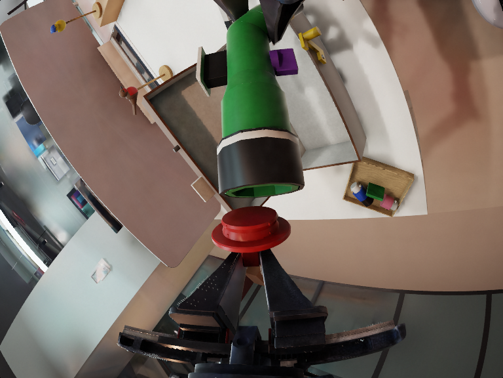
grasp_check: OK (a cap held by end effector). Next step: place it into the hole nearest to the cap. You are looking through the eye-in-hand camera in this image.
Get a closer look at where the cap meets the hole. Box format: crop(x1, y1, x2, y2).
crop(180, 150, 340, 310)
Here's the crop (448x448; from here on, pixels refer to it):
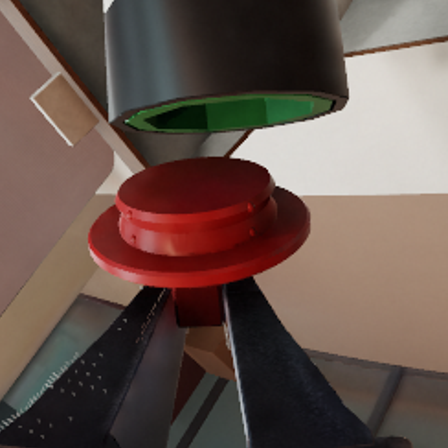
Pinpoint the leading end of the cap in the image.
(193, 182)
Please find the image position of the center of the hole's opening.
(230, 116)
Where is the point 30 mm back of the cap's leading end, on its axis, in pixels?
(206, 284)
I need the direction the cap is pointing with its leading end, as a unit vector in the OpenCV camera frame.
[-0.11, -0.96, -0.24]
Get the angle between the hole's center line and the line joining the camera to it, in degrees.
81 degrees
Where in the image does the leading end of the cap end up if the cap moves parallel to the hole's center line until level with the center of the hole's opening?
(189, 119)
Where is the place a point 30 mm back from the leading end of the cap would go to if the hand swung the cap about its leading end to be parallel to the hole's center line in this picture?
(203, 300)
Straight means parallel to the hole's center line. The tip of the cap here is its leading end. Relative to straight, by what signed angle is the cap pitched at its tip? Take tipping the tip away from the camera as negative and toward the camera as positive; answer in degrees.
+24°
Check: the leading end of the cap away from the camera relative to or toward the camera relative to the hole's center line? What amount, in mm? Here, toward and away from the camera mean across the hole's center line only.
Hard to tell from this view: probably between 8.0 mm toward and 4.0 mm away. A closer look or another angle would help.
